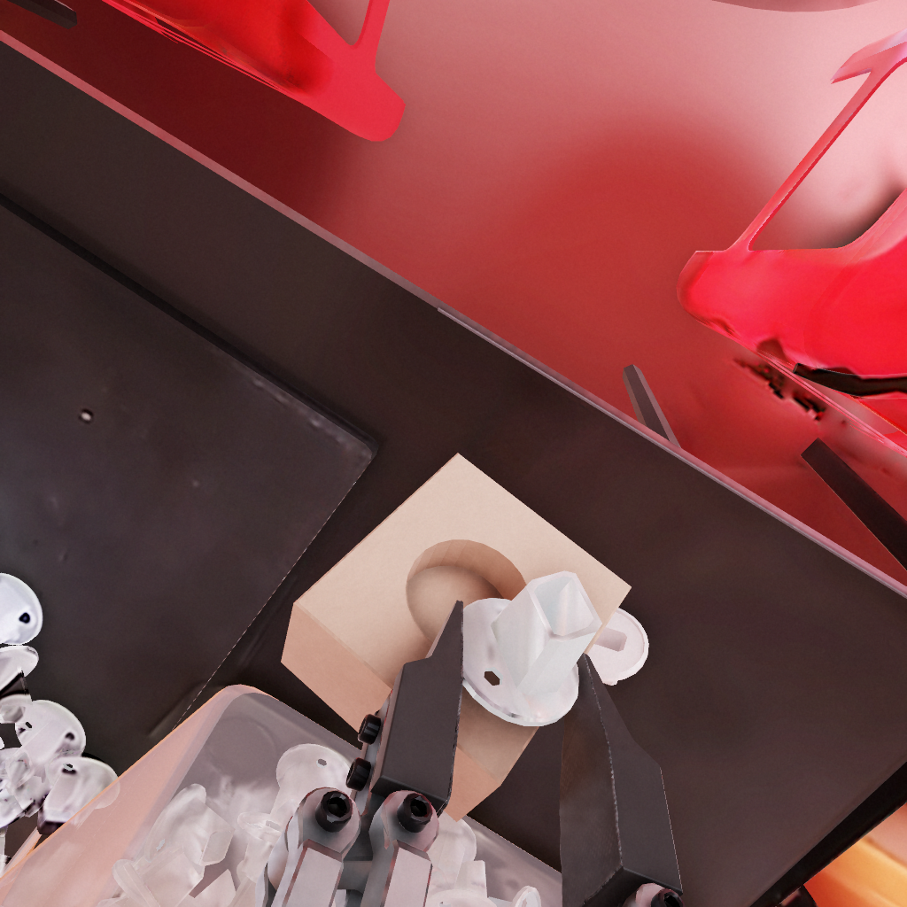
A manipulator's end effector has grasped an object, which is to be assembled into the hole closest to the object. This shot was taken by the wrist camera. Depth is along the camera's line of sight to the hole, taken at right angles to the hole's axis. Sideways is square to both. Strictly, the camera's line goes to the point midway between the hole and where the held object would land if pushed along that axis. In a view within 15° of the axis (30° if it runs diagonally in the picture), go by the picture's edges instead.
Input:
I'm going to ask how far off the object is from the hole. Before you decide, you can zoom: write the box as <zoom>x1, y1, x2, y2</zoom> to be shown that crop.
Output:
<zoom>210, 437, 680, 907</zoom>
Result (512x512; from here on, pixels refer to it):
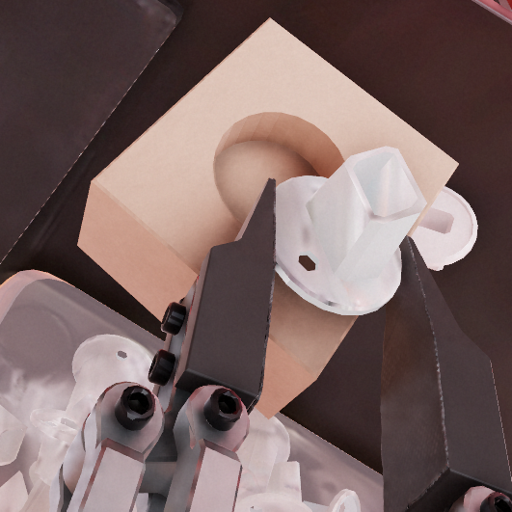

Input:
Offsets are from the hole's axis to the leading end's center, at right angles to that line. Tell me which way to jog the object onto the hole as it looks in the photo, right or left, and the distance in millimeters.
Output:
Left, 17.9 millimeters

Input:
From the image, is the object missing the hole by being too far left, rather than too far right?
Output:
No

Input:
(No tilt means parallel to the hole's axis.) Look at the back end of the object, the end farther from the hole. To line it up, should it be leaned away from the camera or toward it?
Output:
Toward it

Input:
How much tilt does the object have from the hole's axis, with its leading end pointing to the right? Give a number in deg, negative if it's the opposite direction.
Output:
-1

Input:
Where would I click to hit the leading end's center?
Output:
x=329, y=244

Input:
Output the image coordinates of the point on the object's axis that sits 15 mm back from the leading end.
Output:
x=361, y=204

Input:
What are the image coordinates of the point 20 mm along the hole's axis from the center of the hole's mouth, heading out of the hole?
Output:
x=308, y=132

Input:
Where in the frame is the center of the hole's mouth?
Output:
x=282, y=173

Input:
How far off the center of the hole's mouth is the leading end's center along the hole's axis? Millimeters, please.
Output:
7.8 mm

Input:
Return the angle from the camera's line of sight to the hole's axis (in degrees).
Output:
32

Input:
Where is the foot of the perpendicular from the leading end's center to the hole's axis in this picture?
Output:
x=292, y=158

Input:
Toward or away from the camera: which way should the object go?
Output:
Away from the camera

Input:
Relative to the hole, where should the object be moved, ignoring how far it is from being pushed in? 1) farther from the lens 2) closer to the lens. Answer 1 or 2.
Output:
1

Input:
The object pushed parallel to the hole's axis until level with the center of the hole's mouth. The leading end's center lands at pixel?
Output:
x=318, y=257
